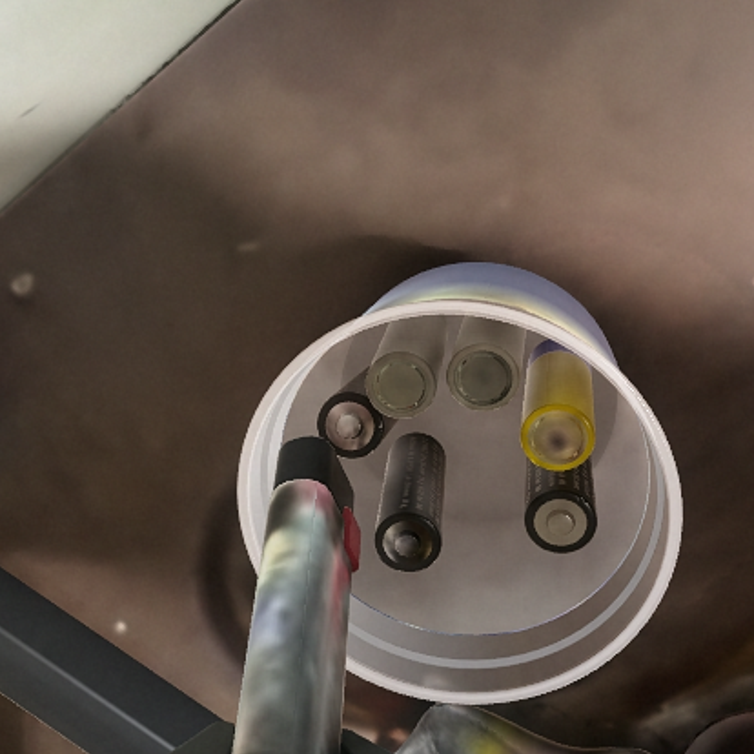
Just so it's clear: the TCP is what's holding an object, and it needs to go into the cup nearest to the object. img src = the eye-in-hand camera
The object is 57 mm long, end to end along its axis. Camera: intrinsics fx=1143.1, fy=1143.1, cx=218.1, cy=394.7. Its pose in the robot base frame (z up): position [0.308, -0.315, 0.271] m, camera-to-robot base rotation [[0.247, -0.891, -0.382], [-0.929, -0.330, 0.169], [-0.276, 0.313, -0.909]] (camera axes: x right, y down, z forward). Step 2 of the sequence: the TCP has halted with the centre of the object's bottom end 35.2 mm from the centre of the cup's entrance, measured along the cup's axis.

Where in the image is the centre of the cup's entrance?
(447, 514)
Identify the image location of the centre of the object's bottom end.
(317, 472)
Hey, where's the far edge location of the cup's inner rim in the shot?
(384, 678)
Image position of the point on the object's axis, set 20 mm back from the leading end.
(307, 567)
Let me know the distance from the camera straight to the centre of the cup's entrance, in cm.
21.9 cm
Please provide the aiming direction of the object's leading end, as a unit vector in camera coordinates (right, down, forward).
[0.14, -0.63, 0.76]
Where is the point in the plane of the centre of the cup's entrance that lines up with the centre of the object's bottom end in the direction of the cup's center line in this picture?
(354, 401)
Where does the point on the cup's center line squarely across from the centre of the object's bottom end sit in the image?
(426, 605)
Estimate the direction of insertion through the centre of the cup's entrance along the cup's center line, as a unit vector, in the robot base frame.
[0.00, 0.00, -1.00]
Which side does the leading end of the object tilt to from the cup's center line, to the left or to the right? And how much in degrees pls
12 degrees left
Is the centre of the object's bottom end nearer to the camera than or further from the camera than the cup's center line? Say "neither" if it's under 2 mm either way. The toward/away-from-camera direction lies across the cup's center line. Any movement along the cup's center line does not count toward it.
Nearer
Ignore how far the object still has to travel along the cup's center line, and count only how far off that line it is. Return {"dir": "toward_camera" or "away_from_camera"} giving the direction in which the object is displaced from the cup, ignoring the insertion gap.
{"dir": "toward_camera"}
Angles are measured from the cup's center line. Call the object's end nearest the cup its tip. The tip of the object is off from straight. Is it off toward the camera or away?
toward
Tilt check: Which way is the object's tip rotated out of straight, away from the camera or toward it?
The tip is rotated 18° toward the camera.
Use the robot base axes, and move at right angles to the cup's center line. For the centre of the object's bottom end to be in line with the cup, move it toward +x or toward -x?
-x
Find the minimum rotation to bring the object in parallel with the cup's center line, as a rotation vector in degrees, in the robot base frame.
[-12, 18, 0]
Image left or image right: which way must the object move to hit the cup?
Image right
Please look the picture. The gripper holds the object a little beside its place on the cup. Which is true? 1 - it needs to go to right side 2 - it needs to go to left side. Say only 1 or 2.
1
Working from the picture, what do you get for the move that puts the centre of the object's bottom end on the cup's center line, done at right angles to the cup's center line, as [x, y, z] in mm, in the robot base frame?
[-15.3, -23.0, 0.0]
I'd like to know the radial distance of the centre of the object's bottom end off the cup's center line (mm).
27.6
